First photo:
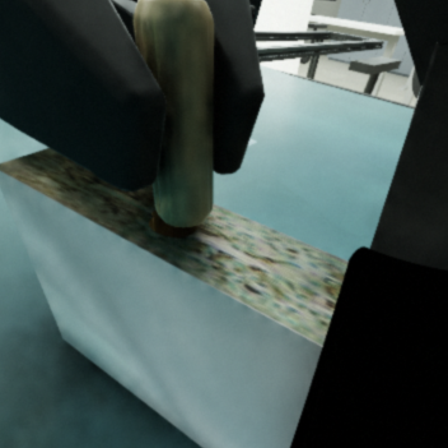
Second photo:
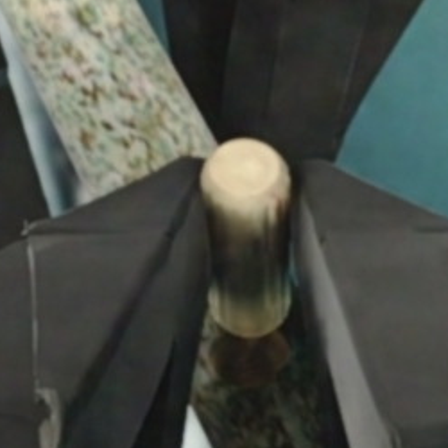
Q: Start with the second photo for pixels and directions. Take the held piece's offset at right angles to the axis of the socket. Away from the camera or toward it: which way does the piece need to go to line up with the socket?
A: toward
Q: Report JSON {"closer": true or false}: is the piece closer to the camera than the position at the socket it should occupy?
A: {"closer": false}
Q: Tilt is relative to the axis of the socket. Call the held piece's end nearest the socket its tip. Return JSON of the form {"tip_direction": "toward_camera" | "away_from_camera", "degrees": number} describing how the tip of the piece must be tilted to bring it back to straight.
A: {"tip_direction": "toward_camera", "degrees": 5.8}
